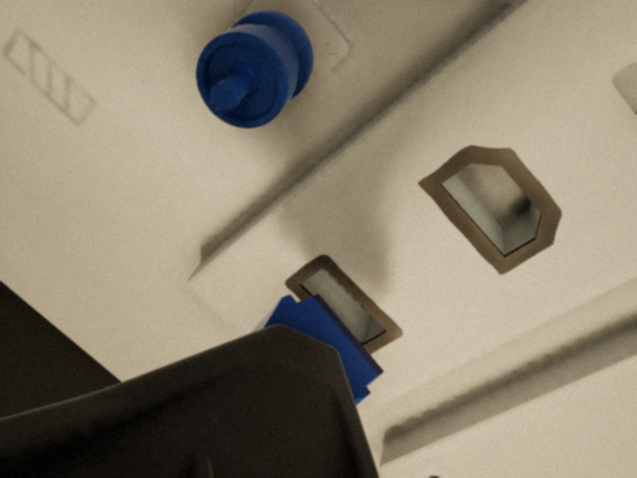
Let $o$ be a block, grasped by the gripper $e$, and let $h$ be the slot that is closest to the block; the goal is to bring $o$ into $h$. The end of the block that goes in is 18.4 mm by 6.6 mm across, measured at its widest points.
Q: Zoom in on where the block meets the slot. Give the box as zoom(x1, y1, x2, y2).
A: zoom(210, 190, 470, 450)
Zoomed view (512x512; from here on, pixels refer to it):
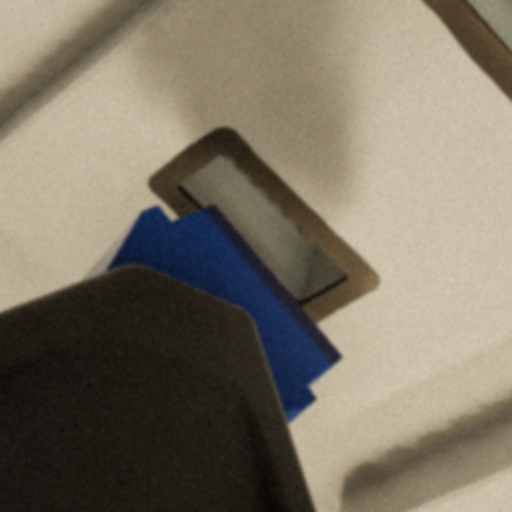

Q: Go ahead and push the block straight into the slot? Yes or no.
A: No. Swing the block's back end 22° right and 16° away from the camera, pivoting on its leading end. Twist it 11° clockwise, as seen from its back end. Move the block 1 mm left and 2 mm away from the camera. Then slide it straight in.

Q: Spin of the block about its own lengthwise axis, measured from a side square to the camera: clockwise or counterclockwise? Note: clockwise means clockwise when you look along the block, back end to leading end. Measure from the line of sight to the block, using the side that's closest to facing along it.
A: Counterclockwise

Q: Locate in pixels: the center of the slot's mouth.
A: (263, 232)

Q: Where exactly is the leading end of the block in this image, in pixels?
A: (256, 299)

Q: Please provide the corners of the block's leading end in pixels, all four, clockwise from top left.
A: (214, 203), (343, 357), (298, 397), (175, 245)

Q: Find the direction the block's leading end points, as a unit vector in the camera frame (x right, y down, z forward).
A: [0.51, -0.13, 0.85]

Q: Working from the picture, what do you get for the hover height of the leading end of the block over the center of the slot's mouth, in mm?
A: 13
